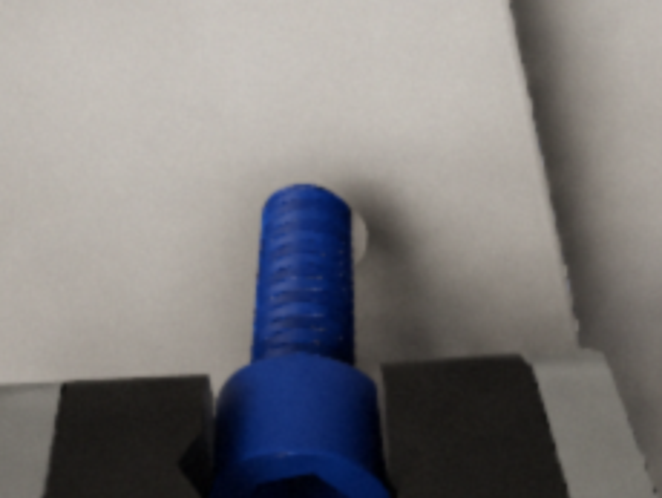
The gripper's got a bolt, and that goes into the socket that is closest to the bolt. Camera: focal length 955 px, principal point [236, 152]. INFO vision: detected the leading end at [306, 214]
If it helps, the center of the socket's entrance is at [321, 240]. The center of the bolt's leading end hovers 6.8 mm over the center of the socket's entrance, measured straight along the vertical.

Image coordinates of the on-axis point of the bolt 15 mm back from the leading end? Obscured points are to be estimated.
[303, 347]
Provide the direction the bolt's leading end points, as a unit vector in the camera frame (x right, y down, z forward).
[0.07, -0.65, 0.76]
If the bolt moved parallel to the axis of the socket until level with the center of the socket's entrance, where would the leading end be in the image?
[298, 180]
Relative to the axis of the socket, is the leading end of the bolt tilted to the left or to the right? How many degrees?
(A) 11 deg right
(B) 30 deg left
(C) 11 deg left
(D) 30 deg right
A
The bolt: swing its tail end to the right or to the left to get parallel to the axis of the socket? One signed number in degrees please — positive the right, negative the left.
11
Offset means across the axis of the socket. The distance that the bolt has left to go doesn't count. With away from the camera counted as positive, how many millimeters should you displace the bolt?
7.2 mm
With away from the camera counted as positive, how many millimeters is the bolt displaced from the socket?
-7.2 mm
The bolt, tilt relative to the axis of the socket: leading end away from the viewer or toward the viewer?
toward
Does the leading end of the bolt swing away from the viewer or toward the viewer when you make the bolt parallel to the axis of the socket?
away
